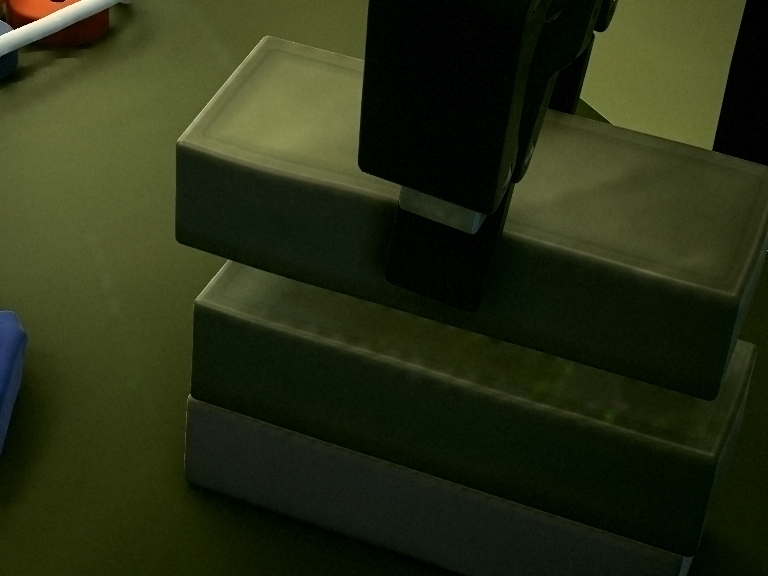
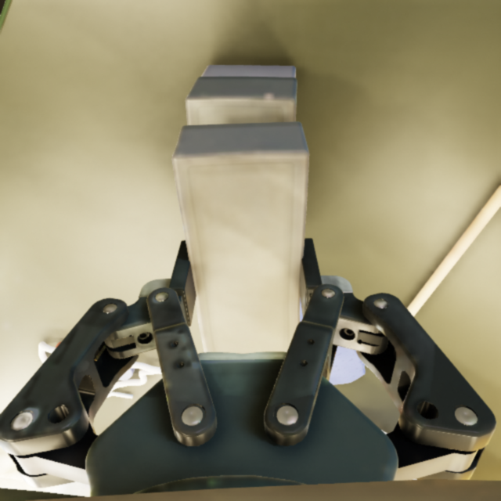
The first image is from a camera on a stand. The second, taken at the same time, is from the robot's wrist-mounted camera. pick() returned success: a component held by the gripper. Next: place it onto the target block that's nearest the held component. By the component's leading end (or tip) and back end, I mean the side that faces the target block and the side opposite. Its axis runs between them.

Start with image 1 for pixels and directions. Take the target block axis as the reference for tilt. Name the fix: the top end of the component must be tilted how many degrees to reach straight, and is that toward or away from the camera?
6 degrees away from the camera
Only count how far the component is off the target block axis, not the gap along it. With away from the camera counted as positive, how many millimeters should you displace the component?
3 mm
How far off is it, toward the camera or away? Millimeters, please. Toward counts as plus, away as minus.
+3 mm
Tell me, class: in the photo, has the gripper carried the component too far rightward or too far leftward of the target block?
It has carried it too far leftward.
